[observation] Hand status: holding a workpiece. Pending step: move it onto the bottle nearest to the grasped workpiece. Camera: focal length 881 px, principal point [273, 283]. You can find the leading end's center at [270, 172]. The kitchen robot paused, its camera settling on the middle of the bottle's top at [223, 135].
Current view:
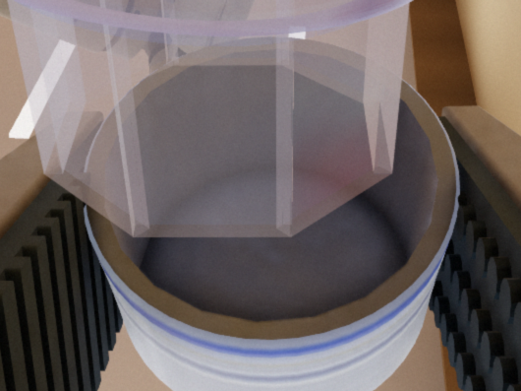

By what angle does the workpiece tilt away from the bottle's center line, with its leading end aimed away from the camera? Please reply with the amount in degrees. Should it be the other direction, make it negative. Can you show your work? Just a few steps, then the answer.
Leading end at [270, 172]
20 mm back along its center line: [274, 282]
If it were straight, that would be at [271, 332]
The difference has a component of 41.9 px farther from the camera
At about 6.38 px/mm, that's 41.9 / 6.38 = 6.6 mm
Its back end leans asin(6.6 / 20) = 19° that way, so its leading end points closer to the camera
=> -19
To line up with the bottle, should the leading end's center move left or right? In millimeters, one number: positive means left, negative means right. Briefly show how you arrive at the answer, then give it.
Leading end at [270, 172], bottle at [223, 135]
Gap along the axis ≈ 6.9 mm
Pushed straight on, it lands at [269, 104]
Its miss has a component of 47.0 px right
Scale that way ≈ 12.14 px/mm
Offset = 47.0 / 12.14 = 3.9 mm
=> +3.9
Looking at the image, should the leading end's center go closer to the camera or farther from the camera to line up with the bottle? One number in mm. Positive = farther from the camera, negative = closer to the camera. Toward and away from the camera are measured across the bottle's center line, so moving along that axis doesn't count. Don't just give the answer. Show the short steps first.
Leading end at [270, 172], bottle at [223, 135]
Gap along the axis ≈ 6.9 mm
Pushed straight on, it lands at [269, 104]
Its miss has a component of 29.3 px farther from the camera
Scale that way ≈ 6.34 px/mm
Offset = 29.3 / 6.34 = 4.6 mm
=> -4.6
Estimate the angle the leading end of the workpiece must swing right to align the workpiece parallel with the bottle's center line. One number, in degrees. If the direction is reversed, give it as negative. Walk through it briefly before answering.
Leading end at [270, 172]
20 mm back along its center line: [274, 282]
If it were straight, that would be at [271, 332]
The difference has a component of 5.0 px right
At about 9.35 px/mm, that's 5.0 / 9.35 = 0.5 mm
Its back end leans asin(0.5 / 20) = 1° that way, so its leading end points left
=> +1
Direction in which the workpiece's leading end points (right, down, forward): [-0.02, -0.49, -0.87]
